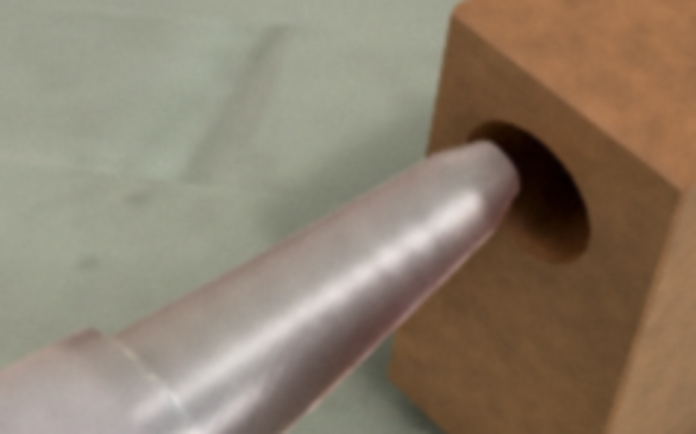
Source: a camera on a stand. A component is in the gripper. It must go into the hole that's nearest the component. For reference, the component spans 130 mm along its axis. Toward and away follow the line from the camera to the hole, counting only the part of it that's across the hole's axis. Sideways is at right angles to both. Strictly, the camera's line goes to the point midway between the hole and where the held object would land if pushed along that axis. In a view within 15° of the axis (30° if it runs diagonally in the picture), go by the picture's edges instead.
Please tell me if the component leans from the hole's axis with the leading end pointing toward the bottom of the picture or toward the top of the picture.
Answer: up
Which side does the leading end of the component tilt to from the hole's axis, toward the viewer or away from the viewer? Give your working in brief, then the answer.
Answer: Leading end at (498, 166)
30 mm back along its center line: (204, 379)
If it were straight, that would be at (211, 357)
The difference has a component of 20.8 px away from the viewer
At about 5.5 px/mm, that's 20.8 / 5.5 = 3.8 mm
Its tail end leans asin(3.8 / 30) = 7° that way, so its leading end points toward the viewer
Final answer: toward
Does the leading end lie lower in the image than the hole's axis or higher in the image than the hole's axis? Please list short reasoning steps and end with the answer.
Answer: Leading end at (498, 166), hole at (526, 193)
Gap along the axis ≈ 1.2 mm
Pushed straight in, it lands at (508, 159)
Its miss has a component of 37.7 px toward the top of the picture
Scale that way ≈ 12.58 px/mm
Offset = 37.7 / 12.58 = 3.0 mm
Final answer: higher
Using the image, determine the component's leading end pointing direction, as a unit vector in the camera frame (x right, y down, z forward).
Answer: [0.78, -0.53, 0.33]
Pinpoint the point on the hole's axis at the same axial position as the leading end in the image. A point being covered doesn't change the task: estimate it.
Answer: (515, 200)
